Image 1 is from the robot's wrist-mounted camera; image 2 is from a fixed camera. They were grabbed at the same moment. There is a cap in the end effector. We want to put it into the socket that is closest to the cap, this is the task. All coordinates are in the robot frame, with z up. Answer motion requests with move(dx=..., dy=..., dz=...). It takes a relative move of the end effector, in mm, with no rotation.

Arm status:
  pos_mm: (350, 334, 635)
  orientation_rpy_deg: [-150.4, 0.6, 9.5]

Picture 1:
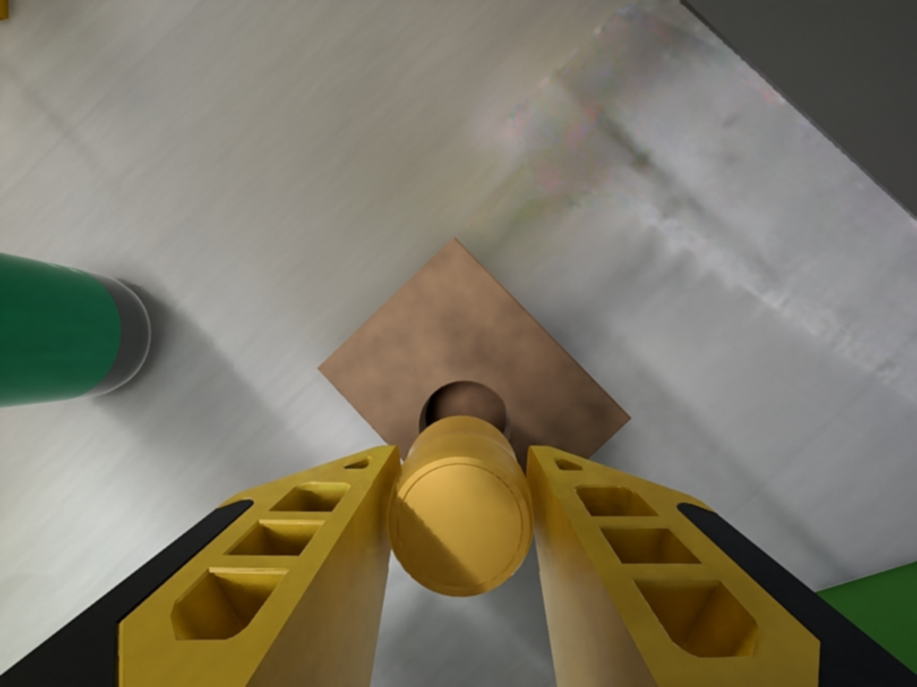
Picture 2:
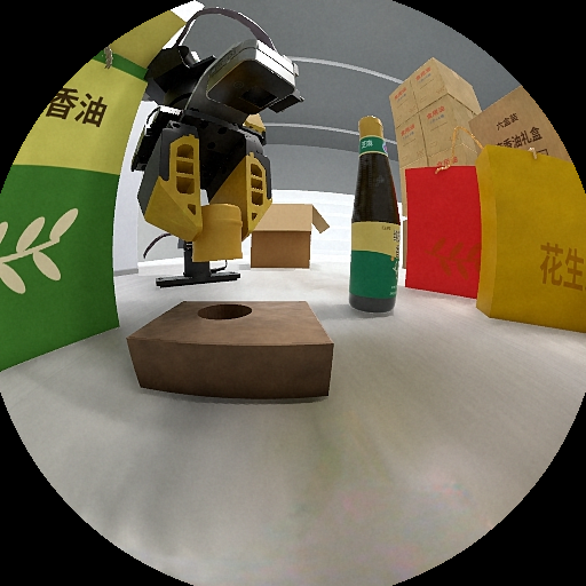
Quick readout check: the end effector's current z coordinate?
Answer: 635
